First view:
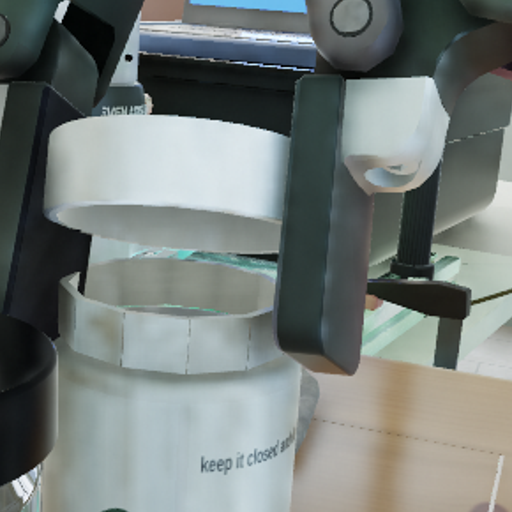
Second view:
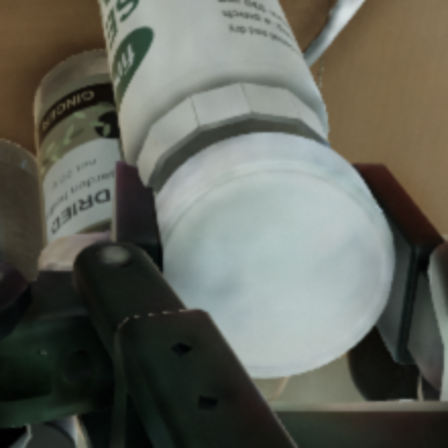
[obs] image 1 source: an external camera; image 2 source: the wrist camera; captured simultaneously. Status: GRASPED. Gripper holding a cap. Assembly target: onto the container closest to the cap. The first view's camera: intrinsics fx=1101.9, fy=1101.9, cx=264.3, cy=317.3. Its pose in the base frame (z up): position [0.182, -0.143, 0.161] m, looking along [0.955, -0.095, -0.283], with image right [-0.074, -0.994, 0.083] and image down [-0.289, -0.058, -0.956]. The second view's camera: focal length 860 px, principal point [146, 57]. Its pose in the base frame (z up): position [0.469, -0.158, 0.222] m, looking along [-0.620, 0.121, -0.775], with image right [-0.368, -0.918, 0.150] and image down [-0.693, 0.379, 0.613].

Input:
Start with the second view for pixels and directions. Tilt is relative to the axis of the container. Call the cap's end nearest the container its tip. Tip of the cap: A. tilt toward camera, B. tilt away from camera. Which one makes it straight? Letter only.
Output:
A
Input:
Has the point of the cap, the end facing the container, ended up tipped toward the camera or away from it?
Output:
Away from it
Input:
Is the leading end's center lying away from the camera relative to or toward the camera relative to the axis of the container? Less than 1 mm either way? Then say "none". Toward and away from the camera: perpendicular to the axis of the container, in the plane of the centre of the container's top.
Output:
Away
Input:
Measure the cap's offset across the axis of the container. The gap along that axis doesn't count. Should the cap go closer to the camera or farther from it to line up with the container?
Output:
Closer
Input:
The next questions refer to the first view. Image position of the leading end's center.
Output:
[184, 230]
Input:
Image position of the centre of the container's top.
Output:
[178, 285]
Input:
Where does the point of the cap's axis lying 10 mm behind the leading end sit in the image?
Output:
[190, 164]
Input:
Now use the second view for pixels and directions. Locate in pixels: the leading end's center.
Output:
[261, 238]
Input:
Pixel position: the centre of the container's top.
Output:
[240, 185]
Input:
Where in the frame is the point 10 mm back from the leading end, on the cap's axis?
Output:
[271, 268]
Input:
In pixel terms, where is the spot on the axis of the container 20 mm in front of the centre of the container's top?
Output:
[268, 272]
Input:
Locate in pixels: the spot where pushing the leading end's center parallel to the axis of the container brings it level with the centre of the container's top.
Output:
[248, 198]
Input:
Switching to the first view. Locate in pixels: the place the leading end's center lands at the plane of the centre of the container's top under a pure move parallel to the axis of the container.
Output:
[180, 293]
